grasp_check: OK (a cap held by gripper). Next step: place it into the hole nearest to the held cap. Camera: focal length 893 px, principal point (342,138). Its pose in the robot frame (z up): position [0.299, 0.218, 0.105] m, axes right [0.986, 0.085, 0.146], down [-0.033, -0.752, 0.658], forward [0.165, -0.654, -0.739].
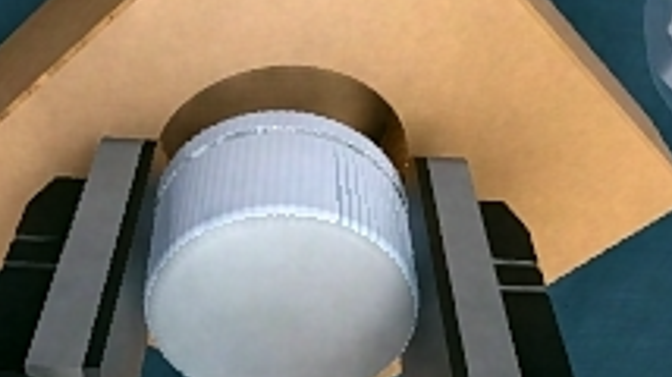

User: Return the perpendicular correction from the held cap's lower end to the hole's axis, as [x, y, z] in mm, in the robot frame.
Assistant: [0.5, 2.2, 0.0]
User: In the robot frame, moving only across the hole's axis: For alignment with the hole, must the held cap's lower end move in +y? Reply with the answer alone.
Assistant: Yes
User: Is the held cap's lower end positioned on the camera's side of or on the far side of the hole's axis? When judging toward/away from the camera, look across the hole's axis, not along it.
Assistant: Far side
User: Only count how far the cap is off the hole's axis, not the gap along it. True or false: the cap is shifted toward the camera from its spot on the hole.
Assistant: False
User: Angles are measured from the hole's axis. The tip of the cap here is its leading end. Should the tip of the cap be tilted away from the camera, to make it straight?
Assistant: No
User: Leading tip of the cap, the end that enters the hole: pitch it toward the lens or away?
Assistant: Toward the lens
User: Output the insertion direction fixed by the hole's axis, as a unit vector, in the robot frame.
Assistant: [0.00, 0.00, -1.00]
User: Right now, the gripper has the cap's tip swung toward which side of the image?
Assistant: Right
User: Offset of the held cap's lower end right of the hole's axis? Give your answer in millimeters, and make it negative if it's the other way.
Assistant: -1
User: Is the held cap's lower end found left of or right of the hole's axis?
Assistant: Left
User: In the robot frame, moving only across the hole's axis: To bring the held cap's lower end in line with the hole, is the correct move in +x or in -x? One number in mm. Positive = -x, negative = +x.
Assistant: -1
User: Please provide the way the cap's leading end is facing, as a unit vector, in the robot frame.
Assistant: [0.13, -0.12, -0.98]
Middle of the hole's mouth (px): (282,168)
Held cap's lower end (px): (282,214)
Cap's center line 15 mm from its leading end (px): (278,297)
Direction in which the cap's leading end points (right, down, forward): [-0.03, -0.56, 0.83]
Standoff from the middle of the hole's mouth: 6 mm
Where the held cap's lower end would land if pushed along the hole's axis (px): (277,180)
